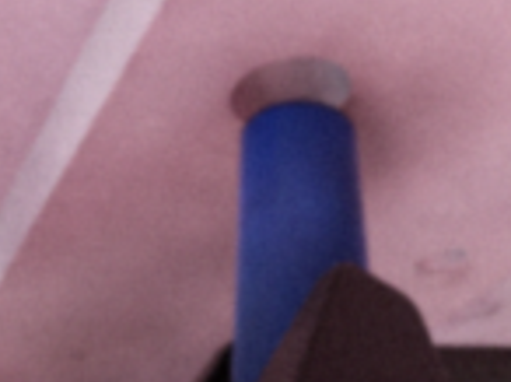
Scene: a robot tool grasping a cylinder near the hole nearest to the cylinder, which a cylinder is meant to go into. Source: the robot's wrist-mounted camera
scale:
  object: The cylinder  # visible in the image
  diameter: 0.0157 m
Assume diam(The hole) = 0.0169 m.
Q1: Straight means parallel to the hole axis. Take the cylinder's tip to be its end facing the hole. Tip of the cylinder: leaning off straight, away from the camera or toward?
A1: Away
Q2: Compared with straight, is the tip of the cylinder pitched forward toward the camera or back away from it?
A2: The tip is pitched back away from the camera.
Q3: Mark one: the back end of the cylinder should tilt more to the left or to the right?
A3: right
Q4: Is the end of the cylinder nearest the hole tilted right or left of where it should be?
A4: right
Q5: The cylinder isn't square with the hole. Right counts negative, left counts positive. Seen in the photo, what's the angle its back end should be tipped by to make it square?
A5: -8°
